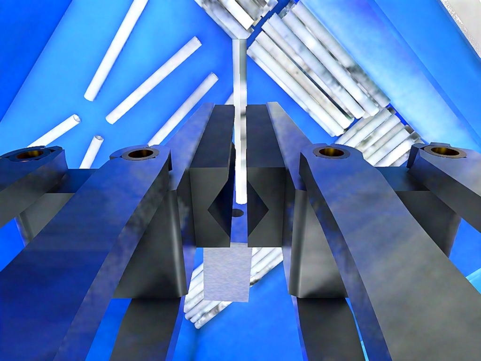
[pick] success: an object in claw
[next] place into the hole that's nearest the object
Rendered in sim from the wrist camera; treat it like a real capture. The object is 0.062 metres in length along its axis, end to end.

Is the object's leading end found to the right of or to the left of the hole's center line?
right
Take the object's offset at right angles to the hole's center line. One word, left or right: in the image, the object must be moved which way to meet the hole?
left
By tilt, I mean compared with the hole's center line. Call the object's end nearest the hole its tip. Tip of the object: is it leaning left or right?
Right.
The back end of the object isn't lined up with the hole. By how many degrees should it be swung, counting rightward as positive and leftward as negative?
+3°
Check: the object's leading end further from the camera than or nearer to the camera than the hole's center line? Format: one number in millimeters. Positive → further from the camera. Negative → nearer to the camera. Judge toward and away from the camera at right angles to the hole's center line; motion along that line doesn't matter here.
-2.3
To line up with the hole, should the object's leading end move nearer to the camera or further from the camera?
further
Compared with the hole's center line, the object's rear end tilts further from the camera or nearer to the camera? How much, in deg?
1° further
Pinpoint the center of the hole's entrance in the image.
[235, 212]
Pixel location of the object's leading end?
[241, 201]
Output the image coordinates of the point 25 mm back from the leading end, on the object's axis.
[240, 144]
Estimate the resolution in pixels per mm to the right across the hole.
2.3
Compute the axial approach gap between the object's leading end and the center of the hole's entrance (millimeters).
7.3
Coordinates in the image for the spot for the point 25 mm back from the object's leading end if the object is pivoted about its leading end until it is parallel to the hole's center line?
[244, 144]
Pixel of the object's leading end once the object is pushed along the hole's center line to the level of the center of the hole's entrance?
[240, 215]
